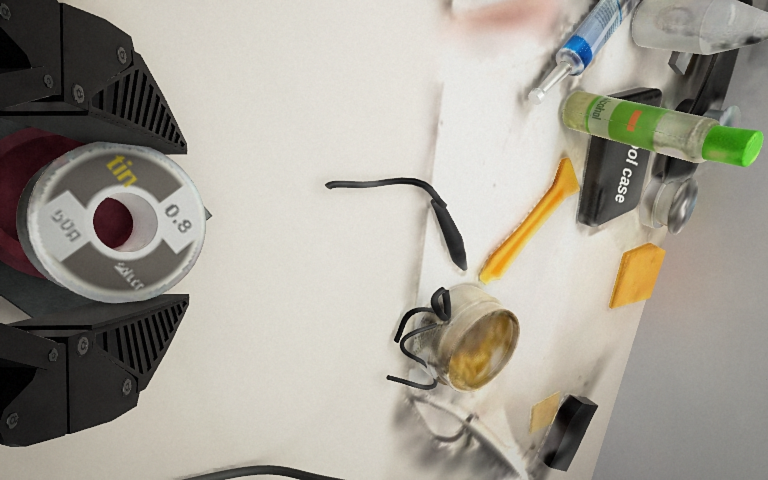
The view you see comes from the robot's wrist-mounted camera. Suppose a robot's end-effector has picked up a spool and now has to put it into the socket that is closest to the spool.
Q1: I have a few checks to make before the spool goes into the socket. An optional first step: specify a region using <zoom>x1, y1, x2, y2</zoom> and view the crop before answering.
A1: <zoom>0, 10, 360, 370</zoom>
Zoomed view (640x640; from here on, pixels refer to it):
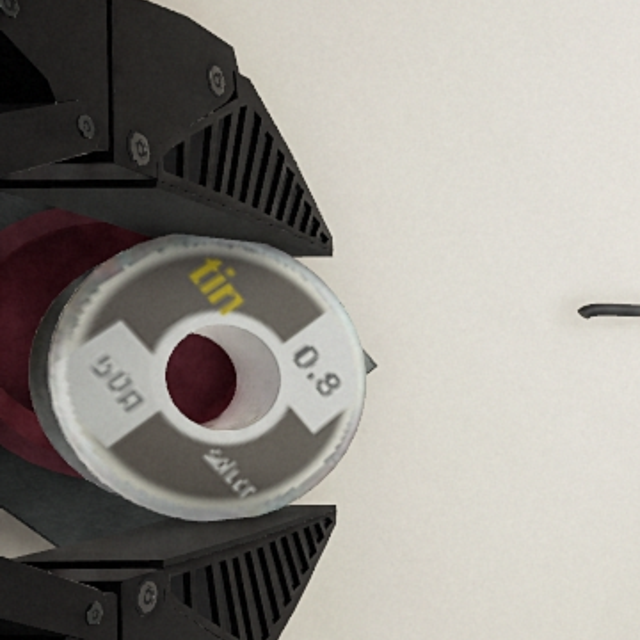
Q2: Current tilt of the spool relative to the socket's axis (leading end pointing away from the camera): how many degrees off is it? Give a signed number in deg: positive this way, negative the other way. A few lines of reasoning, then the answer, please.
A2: Leading end at (185, 379)
30 mm back along its center line: (225, 380)
If it were straight, that would be at (204, 430)
The difference has a component of 40.0 px toward the camera
At about 4.74 px/mm, that's 40.0 / 4.74 = 8.4 mm
Its tail end leans asin(8.4 / 30) = 16° that way, so its leading end points away from the camera
So: 16
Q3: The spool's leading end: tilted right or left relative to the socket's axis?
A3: left
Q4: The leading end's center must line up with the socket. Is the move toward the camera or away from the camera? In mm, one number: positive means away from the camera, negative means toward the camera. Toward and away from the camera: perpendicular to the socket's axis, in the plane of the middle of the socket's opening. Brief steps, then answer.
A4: Leading end at (185, 379), socket at (127, 349)
Gap along the axis ≈ 16.0 mm
Pushed straight in, it lands at (177, 356)
Its miss has a component of 16.4 px away from the camera
Scale that way ≈ 4.16 px/mm
Offset = 16.4 / 4.16 = 3.9 mm
So: -3.9
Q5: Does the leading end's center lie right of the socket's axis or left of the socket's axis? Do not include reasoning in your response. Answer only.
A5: right
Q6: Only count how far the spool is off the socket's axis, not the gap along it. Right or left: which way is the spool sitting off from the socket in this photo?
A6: right
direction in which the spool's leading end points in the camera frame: [-0.67, -0.04, 0.74]
